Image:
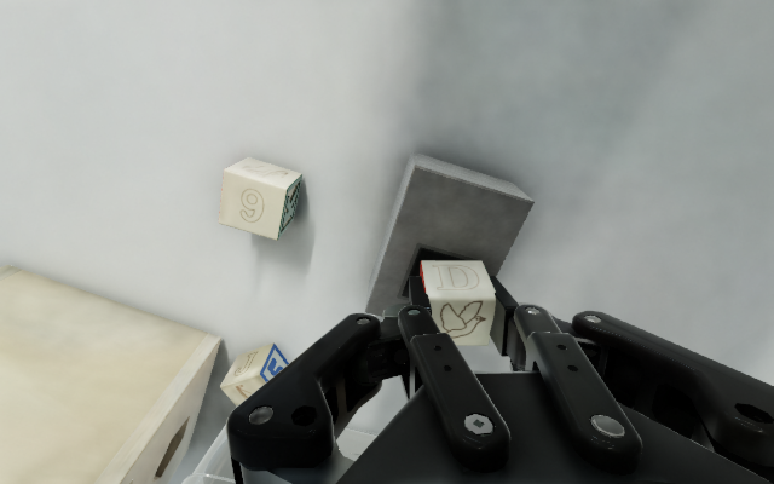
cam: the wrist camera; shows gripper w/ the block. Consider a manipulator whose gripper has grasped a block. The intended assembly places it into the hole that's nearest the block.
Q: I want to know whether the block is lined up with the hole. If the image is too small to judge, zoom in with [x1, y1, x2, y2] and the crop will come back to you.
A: [370, 180, 530, 340]
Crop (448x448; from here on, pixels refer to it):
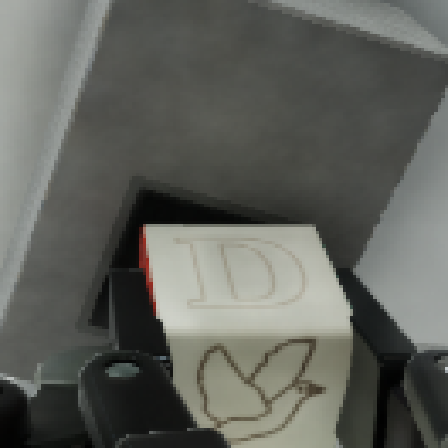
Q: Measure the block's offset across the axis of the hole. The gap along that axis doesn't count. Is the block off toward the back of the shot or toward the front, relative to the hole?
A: Toward the back
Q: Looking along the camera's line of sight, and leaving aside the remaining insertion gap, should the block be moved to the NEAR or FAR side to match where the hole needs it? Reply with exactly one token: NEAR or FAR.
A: NEAR
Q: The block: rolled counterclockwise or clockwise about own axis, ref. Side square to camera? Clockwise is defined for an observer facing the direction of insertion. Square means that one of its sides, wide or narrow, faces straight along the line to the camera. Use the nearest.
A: Clockwise
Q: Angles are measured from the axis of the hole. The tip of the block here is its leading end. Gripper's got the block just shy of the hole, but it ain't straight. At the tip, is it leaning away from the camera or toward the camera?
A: Toward
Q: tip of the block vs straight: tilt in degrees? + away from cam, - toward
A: -4.9°
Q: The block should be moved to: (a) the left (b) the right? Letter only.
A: a
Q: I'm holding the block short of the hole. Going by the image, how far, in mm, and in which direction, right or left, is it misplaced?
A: 4 mm, right
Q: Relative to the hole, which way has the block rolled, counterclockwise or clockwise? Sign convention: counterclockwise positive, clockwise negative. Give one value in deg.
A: 16.9
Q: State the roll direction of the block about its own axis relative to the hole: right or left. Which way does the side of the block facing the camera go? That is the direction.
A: Left
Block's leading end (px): (220, 289)
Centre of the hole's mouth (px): (193, 280)
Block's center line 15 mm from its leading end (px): (233, 341)
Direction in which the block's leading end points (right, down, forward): [0.00, -0.50, 0.87]
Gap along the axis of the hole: 2 mm
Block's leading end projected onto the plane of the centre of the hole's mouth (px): (218, 284)
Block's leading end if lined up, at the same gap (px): (194, 285)
